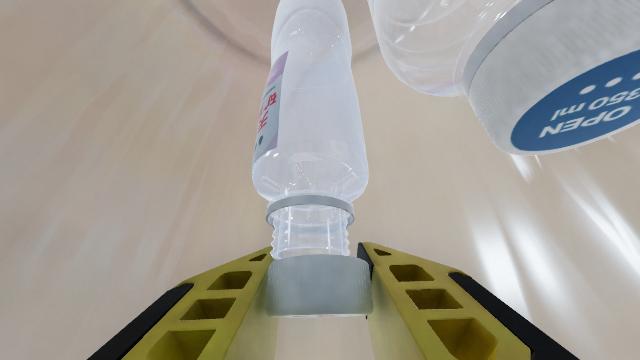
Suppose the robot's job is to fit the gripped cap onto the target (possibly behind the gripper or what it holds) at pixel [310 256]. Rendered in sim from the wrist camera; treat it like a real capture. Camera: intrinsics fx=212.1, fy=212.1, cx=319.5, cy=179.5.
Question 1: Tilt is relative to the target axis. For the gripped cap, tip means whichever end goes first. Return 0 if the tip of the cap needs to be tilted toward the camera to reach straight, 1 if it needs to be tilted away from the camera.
0
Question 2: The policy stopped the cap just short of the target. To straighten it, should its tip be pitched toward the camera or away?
Its tip should be pitched toward the camera.
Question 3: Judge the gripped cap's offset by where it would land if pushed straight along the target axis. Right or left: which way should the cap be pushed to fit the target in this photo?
It should be pushed to the left.
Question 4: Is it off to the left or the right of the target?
right
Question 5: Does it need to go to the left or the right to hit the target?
left
